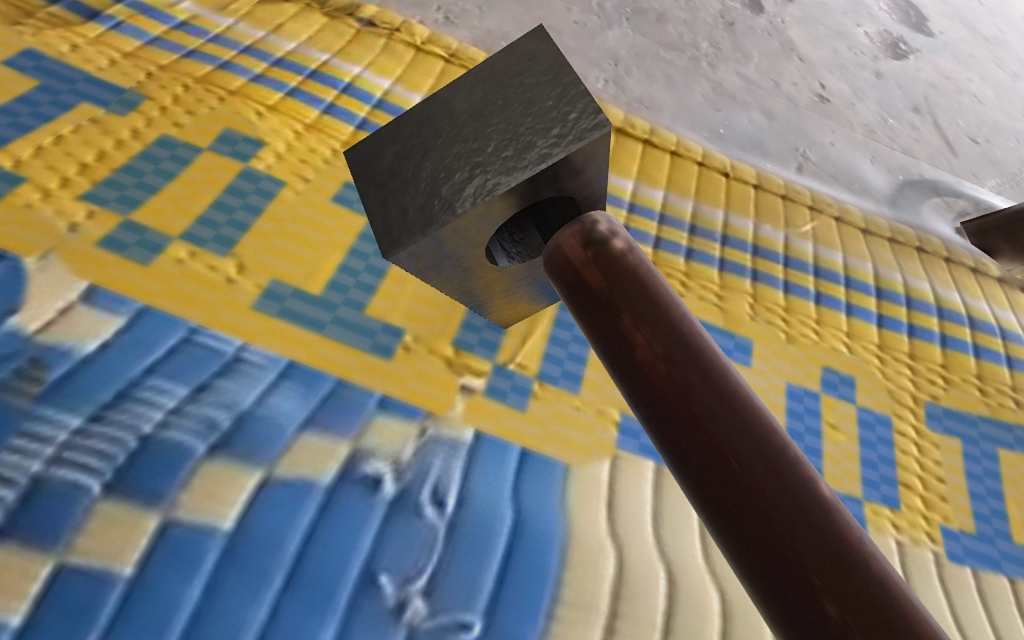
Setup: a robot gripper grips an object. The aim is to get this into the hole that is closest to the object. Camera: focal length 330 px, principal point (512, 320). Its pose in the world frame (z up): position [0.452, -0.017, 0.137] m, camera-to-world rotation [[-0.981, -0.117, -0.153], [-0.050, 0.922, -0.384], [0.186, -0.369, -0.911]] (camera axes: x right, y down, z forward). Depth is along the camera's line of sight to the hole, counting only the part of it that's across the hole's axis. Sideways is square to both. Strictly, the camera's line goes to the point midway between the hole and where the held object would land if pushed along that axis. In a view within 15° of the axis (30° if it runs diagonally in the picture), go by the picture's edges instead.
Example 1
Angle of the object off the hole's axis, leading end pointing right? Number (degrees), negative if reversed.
-4.2
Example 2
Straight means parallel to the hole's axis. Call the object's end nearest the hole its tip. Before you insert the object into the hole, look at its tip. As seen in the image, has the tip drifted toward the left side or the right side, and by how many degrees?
The left side, 4.2 degrees
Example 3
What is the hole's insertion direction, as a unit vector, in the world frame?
[0.47, -0.88, 0.00]
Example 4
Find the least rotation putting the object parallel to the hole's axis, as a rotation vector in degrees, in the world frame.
[-5, -3, -1]
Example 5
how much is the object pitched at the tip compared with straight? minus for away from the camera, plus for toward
-4.3°
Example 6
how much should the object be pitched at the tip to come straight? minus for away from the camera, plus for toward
+4.3°
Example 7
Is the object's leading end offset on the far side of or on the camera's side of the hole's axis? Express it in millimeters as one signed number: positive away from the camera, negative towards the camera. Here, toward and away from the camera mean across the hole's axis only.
8.0
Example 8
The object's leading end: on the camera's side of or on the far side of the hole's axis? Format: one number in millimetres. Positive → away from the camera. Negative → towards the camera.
8.0
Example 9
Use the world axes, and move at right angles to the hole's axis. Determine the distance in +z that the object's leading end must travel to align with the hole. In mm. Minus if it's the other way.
2.4
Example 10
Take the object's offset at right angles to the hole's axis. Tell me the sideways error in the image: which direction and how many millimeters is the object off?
Right, 8.0 mm
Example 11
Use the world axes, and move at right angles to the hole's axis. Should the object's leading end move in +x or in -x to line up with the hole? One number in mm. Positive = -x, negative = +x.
-9.8
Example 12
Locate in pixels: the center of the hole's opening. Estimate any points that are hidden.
(534, 235)
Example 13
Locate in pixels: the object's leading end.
(575, 241)
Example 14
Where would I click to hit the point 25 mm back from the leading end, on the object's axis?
(632, 321)
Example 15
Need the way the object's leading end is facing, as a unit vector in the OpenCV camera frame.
[-0.45, -0.82, 0.35]
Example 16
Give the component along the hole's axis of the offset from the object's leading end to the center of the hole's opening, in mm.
3.5
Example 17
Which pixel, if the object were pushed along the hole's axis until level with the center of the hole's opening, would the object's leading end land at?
(569, 230)
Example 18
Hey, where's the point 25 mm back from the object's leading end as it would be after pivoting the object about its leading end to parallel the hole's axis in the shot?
(625, 327)
